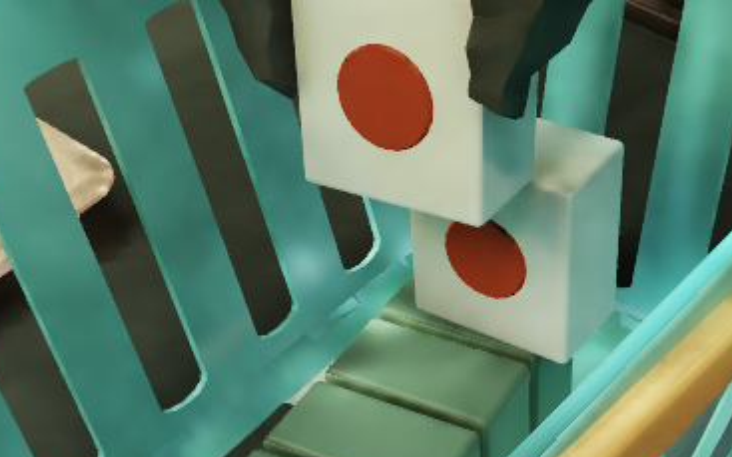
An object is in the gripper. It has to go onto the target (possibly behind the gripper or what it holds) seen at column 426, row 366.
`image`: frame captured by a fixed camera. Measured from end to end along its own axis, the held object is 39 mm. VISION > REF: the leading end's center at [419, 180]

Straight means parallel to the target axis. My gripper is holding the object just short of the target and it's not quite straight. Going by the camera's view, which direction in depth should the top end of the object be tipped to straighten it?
Toward the camera
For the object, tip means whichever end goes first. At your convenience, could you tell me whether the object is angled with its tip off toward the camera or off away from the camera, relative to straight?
Toward
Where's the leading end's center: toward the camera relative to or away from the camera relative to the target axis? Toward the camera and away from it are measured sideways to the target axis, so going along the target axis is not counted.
away
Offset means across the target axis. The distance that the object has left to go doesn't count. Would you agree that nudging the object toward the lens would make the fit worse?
No
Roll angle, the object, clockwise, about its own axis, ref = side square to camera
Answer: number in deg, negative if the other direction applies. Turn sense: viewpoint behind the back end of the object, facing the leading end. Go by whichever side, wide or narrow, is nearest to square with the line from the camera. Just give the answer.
31
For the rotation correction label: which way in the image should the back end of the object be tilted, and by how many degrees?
Left, 2°
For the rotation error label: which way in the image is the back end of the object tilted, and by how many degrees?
Right, 2°
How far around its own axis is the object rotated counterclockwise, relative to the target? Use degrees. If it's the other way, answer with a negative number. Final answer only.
-1
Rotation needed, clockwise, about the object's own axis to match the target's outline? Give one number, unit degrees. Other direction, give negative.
-1
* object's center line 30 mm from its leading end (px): [415, 13]
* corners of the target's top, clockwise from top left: [372, 313], [532, 362], [485, 425], [320, 371]
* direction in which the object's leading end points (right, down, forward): [0.03, 0.79, 0.61]
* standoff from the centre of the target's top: 40.8 mm
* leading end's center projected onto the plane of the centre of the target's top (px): [429, 360]
